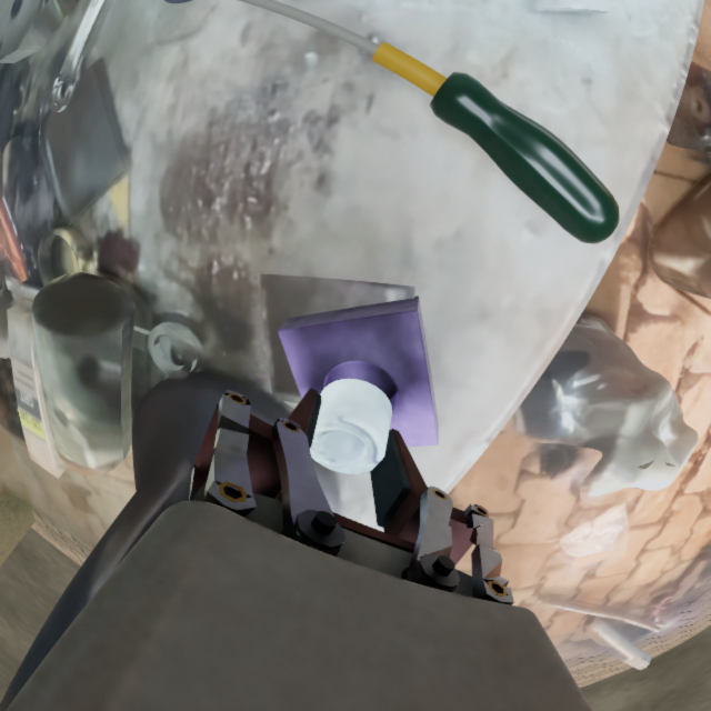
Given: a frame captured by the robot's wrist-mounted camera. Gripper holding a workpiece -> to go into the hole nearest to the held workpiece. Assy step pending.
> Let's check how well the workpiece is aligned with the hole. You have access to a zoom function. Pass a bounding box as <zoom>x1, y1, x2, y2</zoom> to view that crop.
<zoom>310, 350, 440, 480</zoom>
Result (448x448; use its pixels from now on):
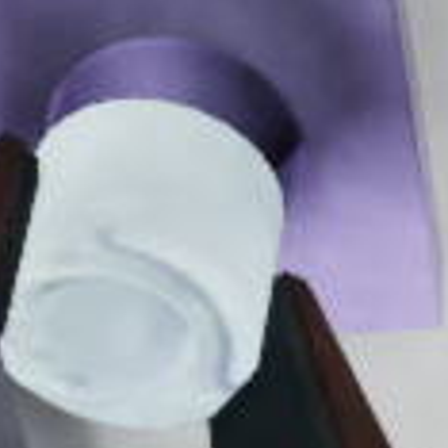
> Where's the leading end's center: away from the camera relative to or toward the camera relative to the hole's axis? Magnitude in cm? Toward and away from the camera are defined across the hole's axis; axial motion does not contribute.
away, 0.06 cm
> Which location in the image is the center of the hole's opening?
(172, 151)
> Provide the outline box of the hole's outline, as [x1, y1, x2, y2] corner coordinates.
[46, 37, 303, 251]
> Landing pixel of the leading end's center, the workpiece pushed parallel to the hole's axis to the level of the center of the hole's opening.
(170, 153)
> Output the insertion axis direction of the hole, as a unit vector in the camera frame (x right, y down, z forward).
[0.18, -0.48, 0.86]
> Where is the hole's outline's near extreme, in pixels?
(204, 43)
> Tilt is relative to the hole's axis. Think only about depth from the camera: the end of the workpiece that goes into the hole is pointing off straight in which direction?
Toward the camera
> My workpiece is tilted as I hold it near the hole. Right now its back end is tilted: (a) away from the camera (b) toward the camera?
a
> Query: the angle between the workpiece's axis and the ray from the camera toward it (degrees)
43 degrees
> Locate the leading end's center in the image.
(155, 202)
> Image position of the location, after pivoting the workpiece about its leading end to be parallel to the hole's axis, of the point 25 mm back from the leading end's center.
(120, 315)
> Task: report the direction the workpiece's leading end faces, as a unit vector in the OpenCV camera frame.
[0.19, -0.54, 0.82]
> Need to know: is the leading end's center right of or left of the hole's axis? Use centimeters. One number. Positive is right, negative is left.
-0.02
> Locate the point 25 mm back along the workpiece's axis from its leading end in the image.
(118, 325)
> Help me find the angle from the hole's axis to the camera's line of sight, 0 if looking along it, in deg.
36 degrees
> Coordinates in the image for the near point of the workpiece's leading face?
(184, 106)
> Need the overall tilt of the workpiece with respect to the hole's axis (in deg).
4 degrees
